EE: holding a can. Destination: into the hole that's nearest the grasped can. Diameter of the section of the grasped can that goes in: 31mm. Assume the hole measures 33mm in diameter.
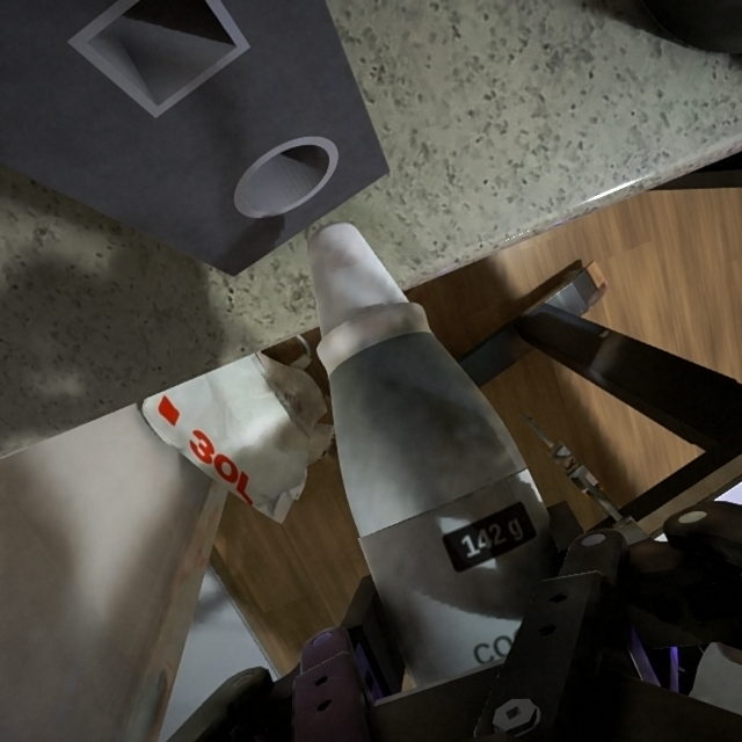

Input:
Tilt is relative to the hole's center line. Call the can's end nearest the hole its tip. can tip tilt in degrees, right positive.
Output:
8

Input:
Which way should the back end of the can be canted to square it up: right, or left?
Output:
It should be canted right.

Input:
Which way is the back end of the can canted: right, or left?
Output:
It's canted left.

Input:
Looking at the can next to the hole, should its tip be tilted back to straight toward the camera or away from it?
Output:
Its tip should be tilted back toward the camera.

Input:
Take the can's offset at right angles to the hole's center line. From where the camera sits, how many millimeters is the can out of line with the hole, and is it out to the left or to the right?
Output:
3 mm, to the right

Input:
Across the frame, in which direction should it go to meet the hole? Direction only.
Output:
left
